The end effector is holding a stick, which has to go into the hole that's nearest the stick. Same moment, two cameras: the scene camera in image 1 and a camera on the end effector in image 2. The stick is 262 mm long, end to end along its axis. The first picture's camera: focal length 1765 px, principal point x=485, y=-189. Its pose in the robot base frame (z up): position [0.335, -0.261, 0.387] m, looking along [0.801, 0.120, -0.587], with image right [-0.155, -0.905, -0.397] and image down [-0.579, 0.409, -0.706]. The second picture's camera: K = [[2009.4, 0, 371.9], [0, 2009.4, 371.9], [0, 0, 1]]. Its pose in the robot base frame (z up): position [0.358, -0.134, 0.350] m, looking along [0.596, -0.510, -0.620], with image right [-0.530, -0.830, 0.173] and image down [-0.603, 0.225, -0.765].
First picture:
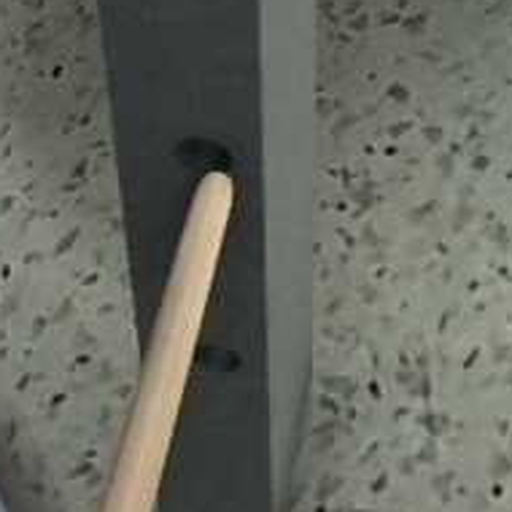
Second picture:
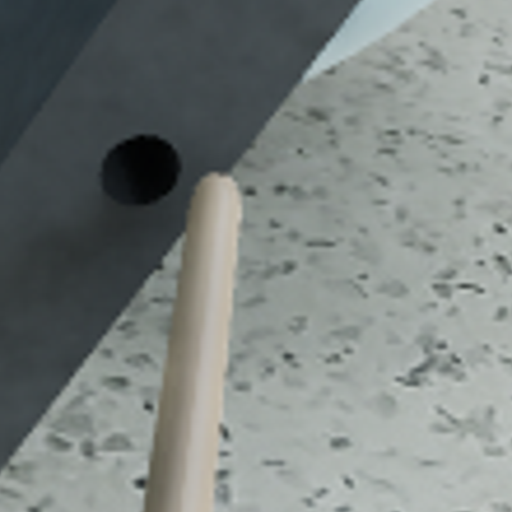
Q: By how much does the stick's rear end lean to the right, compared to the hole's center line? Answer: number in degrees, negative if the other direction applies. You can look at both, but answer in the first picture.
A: -1
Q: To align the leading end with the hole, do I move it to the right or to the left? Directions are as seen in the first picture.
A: left
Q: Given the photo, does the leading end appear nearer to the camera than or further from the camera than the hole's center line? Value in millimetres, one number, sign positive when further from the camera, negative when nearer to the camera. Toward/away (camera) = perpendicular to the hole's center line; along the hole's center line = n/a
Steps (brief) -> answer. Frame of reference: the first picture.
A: The first picture: leading end at x=220, y=173, hole at x=203, y=156
The second picture: leading end at x=218, y=180, hole at x=140, y=171
Let g be the gap along the axis, d the offset away from the first picture's camera, and s the offset to the right in the first picture
s ≈ 2.1 mm
In the first picture it looks 1.2 mm out along the axis: 0.83 g + 0.56 d = 1.2
In the second picture it looks 5.1 mm across the axis (right is positive): -0.86 d + 0.51 s = 5.1
Solving: g = 4.6 mm, d = -4.7 mm
=> -4.7
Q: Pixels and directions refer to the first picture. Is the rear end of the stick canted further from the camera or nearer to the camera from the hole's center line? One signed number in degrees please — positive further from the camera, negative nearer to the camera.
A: +24
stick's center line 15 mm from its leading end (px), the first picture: x=176, y=326
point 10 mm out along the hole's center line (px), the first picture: x=180, y=239
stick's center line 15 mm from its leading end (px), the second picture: x=196, y=354
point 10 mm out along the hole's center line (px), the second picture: x=166, y=253
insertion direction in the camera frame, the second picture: [-0.27, -0.64, 0.72]
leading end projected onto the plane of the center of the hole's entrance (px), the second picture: x=204, y=143
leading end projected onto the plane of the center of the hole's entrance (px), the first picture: x=230, y=135
